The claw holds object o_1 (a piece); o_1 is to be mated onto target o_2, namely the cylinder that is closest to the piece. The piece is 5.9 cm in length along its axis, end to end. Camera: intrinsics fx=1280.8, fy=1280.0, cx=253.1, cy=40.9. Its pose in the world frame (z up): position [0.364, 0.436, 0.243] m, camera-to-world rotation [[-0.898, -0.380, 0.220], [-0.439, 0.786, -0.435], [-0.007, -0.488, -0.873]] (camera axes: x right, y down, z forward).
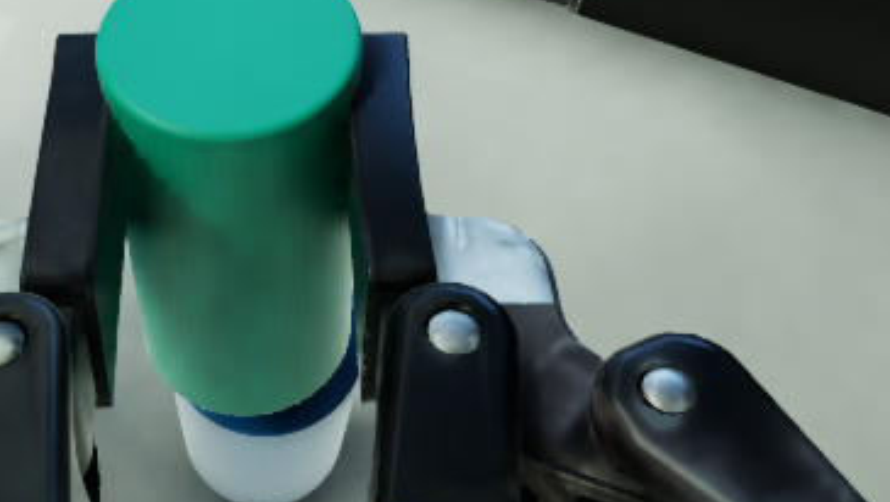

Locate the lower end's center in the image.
[247, 323]

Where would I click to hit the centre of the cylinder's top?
[265, 331]

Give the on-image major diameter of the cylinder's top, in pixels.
204

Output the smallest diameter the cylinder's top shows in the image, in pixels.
197

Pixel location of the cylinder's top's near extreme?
[267, 436]

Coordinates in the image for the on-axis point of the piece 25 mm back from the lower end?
[240, 219]

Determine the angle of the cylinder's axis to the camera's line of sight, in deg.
16

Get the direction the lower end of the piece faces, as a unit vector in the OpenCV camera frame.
[0.03, 0.69, 0.72]

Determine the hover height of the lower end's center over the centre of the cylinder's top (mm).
4.2

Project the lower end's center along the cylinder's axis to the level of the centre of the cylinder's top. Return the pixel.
[247, 332]

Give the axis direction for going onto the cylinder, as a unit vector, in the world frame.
[0.00, 0.00, -1.00]

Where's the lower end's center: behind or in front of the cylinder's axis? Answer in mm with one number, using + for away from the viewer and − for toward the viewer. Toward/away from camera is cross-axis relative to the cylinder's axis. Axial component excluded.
0.0

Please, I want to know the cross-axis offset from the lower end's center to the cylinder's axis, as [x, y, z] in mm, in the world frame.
[-2.3, -1.2, 0.0]

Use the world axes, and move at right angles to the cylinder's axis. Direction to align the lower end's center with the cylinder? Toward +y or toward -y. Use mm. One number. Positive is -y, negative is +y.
+1.2

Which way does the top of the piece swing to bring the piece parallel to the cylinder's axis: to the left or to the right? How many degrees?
1° right

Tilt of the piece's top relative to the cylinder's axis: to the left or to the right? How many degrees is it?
1° left

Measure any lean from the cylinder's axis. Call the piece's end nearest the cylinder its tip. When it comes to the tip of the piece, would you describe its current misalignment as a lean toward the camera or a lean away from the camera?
Toward

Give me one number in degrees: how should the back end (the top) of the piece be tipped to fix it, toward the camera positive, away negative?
+15°

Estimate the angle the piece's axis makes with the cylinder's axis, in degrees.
15
